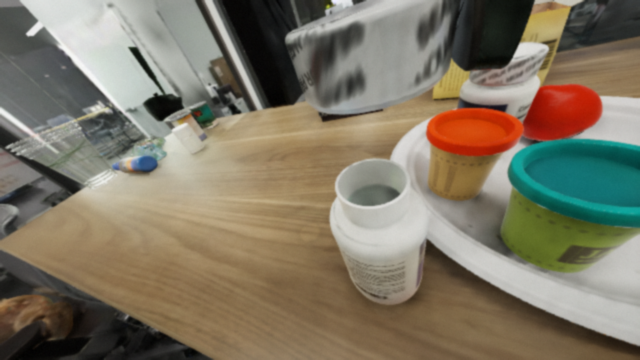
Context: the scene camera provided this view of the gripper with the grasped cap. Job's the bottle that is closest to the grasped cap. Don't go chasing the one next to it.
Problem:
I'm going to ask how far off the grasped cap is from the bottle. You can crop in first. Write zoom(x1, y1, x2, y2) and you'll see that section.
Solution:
zoom(170, 0, 490, 320)
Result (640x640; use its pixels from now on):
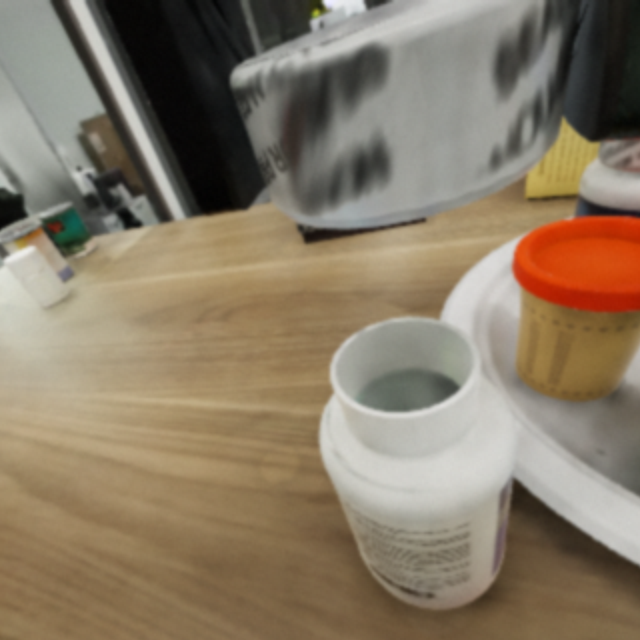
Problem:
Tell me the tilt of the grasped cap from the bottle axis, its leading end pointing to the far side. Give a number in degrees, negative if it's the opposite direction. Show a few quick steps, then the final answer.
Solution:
Leading end at (400, 168)
10 mm back along its center line: (391, 88)
If it were straight, that would be at (391, 87)
The difference has a component of 0.3 px to the near side
At about 1.15 px/mm, that's 0.3 / 1.15 = 0.3 mm
Its rear end leans asin(0.3 / 10) = 2° that way, so its leading end points to the far side
=> 2
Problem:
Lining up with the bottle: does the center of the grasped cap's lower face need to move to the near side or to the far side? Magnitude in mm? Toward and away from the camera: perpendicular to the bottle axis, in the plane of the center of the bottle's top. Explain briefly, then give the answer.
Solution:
Leading end at (400, 168), bottle at (400, 360)
Gap along the axis ≈ 37.8 mm
Pushed straight on, it lands at (420, 360)
Its miss has a component of 2.6 px to the near side
Scale that way ≈ 3.22 px/mm
Offset = 2.6 / 3.22 = 0.8 mm
=> far side, 0.8 mm
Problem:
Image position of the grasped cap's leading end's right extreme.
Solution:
(549, 130)
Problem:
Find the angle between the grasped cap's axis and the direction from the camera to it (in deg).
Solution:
72 degrees
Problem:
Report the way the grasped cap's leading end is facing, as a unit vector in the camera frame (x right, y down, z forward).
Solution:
[0.28, 0.72, 0.64]
